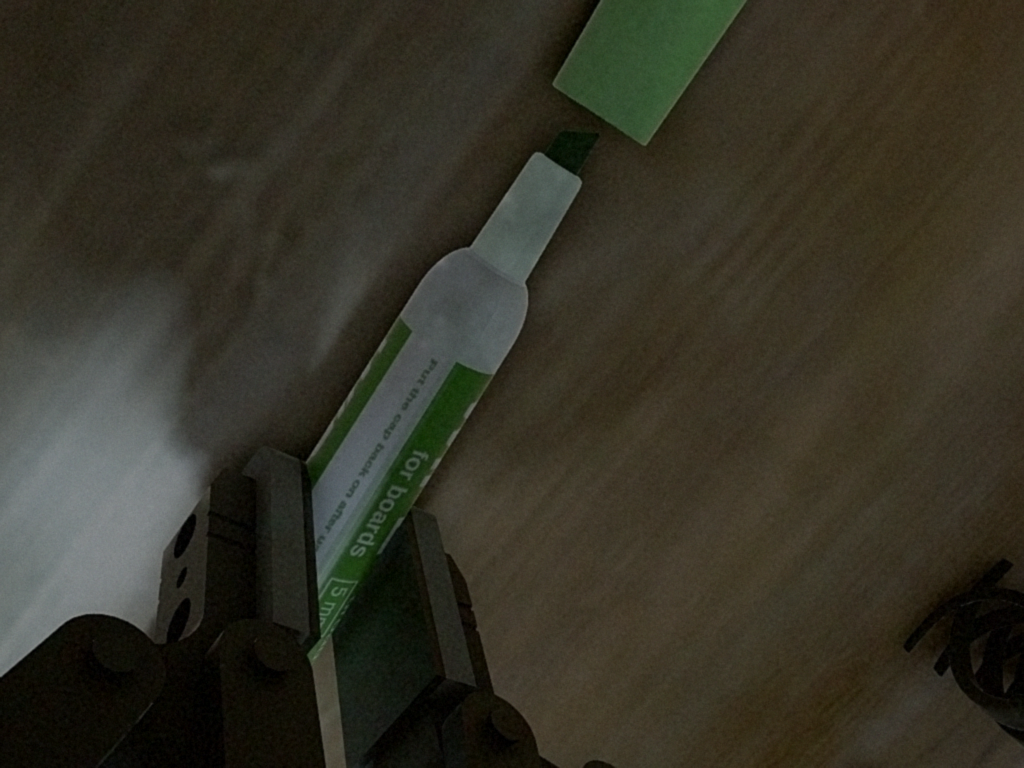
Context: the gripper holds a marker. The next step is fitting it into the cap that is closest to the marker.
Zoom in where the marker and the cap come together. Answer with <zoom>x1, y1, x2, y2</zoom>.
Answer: <zoom>480, 100, 760, 380</zoom>
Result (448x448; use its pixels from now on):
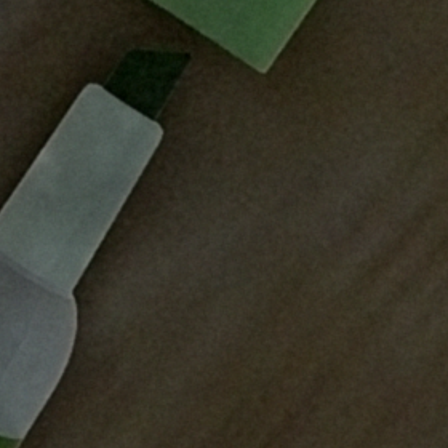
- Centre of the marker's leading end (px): (177, 45)
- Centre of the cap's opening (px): (189, 25)
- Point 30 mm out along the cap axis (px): (8, 310)
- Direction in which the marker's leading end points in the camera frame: [0.53, -0.82, -0.22]
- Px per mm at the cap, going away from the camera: 0.0
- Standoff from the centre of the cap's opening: 2.0 mm
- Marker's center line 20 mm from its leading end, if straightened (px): (54, 239)
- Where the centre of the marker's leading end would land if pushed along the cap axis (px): (190, 25)
